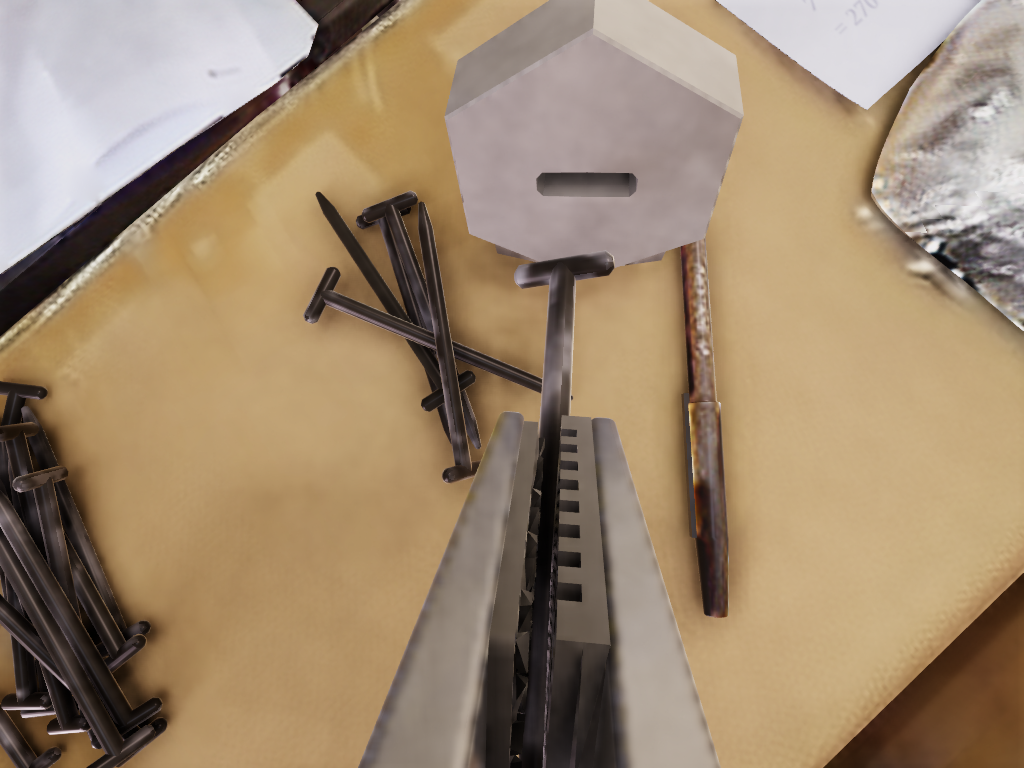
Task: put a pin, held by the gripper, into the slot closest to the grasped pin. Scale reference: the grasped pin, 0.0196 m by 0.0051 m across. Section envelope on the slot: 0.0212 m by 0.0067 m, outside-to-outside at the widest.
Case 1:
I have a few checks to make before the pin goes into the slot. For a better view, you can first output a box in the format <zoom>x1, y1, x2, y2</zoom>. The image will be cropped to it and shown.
<zoom>200, 130, 820, 750</zoom>
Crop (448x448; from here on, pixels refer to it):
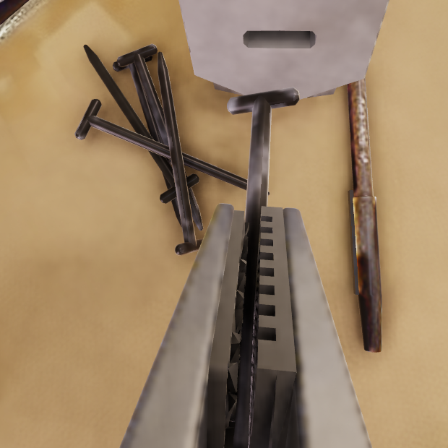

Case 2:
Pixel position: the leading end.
(262, 94)

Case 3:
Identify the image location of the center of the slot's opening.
(279, 39)

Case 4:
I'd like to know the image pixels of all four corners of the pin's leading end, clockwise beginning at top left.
(226, 95), (297, 82), (300, 93), (231, 105)

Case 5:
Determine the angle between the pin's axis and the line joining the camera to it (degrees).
50

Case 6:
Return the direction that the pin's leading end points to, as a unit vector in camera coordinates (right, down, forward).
[0.09, -0.88, 0.46]

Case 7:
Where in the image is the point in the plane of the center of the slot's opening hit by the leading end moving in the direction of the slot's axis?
(267, 39)

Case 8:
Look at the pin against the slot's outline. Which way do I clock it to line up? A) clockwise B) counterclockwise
A

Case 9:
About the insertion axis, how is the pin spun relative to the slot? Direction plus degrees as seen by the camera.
CCW 16°

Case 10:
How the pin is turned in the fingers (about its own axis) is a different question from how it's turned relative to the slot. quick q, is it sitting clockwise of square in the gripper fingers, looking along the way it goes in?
no

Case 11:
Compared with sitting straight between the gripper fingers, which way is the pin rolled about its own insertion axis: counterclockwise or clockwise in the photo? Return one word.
counterclockwise

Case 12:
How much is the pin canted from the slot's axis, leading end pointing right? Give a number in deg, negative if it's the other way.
-1

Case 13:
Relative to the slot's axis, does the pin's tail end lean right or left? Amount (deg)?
1 deg right

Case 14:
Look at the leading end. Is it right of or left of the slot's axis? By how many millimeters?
3.5 mm left

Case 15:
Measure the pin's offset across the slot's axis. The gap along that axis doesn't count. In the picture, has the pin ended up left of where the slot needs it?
Yes
